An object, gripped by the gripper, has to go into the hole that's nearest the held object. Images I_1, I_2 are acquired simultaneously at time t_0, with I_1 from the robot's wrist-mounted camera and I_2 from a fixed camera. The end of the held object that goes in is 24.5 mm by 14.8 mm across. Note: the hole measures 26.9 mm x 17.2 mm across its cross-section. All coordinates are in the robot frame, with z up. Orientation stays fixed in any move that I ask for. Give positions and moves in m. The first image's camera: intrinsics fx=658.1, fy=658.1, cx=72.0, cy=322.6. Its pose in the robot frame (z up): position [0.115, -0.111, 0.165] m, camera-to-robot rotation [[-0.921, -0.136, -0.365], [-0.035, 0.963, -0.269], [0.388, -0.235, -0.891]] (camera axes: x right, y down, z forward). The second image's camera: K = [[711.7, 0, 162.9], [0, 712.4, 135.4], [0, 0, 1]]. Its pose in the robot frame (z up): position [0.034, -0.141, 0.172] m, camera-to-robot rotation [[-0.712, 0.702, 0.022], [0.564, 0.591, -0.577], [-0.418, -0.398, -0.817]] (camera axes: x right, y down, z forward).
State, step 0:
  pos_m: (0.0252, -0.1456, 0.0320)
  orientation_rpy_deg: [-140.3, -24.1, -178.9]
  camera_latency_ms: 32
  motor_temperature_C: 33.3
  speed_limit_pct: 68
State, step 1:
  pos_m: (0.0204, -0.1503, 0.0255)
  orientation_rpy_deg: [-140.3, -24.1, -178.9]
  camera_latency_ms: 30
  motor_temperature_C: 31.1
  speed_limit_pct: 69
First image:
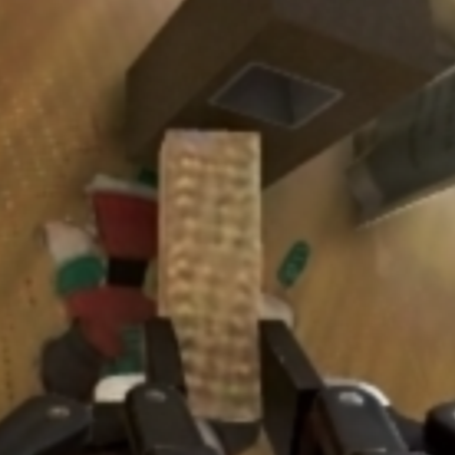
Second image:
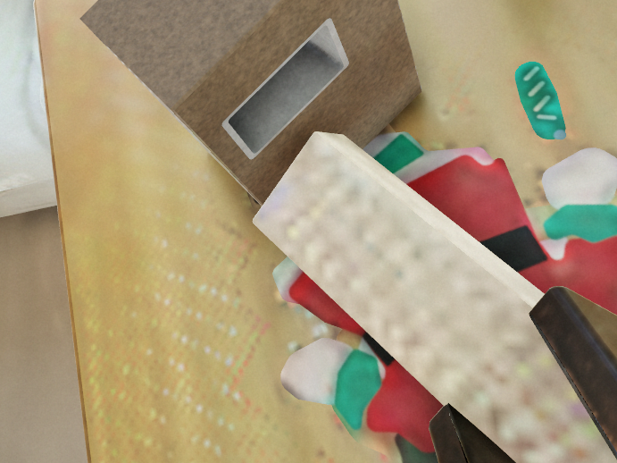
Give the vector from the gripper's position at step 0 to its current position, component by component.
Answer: (-0.0048, -0.0047, -0.0065)
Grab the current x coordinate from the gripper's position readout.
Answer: 0.0204
